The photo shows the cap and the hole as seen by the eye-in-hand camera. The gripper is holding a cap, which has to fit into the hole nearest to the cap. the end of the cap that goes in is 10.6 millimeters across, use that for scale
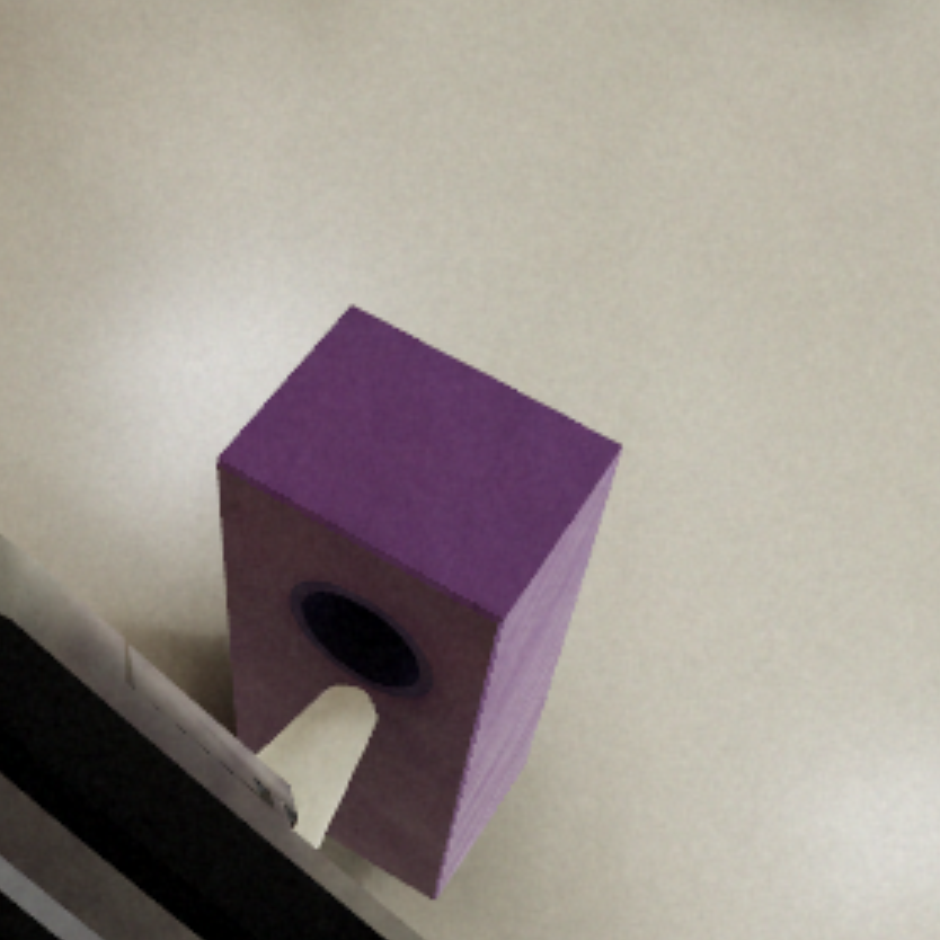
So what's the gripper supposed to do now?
Swing the cap's tail end 16 degrees away from the viewer, pivoting on its leading end. Move the cap 3.4 mm to the left and 2.6 mm toward the viewer. Then guide it straight in.
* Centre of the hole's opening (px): [360, 640]
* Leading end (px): [357, 697]
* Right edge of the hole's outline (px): [416, 682]
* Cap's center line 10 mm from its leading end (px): [314, 757]
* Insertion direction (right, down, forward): [0.55, -0.70, 0.46]
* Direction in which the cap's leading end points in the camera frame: [0.45, -0.56, 0.69]
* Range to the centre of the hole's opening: 16.7 cm
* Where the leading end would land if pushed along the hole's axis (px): [379, 667]
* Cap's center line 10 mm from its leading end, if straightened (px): [306, 766]
